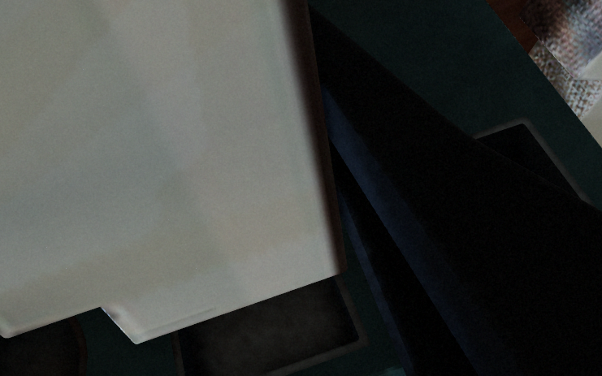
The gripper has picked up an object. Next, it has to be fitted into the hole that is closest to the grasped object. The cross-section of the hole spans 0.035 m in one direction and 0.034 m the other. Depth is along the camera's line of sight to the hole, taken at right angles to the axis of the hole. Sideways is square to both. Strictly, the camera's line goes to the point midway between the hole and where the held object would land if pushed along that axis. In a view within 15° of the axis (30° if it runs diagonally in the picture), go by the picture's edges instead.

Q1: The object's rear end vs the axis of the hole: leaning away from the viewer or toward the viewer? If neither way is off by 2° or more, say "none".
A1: none
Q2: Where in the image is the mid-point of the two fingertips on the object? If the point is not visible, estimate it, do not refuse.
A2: (103, 95)
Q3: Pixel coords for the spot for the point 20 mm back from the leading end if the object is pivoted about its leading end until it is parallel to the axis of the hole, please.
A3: (184, 146)
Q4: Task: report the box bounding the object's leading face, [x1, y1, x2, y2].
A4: [110, 117, 348, 348]
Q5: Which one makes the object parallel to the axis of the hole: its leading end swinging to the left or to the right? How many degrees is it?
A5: 0°
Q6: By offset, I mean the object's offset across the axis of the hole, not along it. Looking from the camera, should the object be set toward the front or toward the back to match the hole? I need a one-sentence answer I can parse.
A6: It should be set toward the back.
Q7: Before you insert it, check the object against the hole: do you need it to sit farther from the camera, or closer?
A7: Farther
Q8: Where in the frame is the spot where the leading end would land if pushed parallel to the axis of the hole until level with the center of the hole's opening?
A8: (254, 298)
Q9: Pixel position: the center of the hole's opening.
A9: (251, 290)
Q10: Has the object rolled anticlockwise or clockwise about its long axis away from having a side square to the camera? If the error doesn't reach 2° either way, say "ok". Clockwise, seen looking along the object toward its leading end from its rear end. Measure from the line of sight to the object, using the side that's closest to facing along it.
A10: Clockwise
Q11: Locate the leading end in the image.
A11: (219, 220)
